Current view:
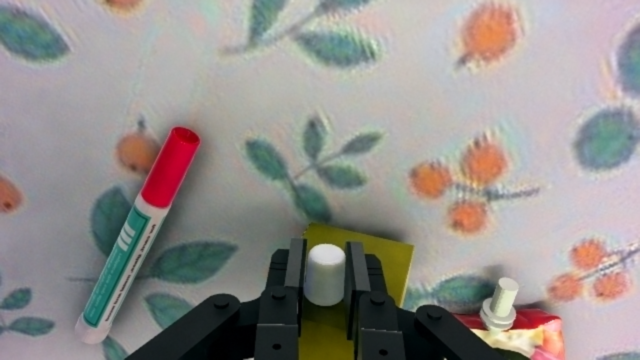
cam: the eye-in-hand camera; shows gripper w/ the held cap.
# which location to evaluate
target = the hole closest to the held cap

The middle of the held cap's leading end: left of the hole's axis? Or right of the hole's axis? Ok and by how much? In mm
2.1 mm left

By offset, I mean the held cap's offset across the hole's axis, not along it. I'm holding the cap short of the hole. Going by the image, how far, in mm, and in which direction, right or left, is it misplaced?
2.1 mm, left

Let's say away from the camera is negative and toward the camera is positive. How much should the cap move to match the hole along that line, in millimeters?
-4.0 mm

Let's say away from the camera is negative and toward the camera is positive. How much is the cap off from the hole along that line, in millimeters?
+4.0 mm

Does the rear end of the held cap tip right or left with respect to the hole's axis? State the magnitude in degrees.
1 degree left

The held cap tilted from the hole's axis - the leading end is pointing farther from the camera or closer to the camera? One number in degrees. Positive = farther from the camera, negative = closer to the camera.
2

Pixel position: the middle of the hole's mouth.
(329, 291)

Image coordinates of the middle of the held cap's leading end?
(324, 291)

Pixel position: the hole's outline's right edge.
(354, 294)

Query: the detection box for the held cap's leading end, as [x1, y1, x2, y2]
[304, 278, 344, 306]

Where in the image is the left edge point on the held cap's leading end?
(304, 290)

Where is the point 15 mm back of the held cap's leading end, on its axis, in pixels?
(326, 263)

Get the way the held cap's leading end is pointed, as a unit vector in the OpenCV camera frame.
[-0.05, 0.87, 0.50]

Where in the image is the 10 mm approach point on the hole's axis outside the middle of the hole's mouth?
(331, 273)

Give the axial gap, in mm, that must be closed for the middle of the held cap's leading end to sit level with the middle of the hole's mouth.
3.1 mm

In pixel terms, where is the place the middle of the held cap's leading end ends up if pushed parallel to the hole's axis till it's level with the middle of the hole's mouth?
(323, 297)
